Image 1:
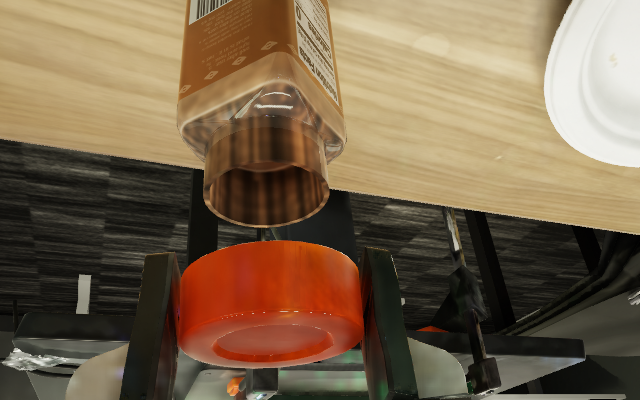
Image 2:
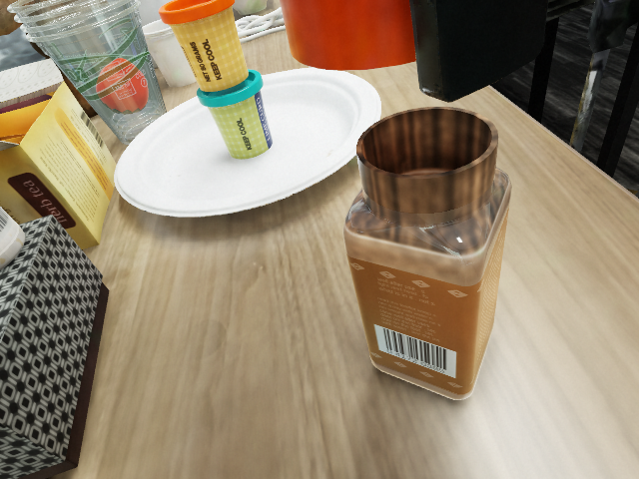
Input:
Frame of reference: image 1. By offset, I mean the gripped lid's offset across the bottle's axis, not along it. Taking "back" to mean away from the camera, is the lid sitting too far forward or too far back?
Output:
too far forward
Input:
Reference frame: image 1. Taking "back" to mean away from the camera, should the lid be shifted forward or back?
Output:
back
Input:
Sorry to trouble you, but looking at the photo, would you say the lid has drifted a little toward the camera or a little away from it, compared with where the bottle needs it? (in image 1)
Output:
toward
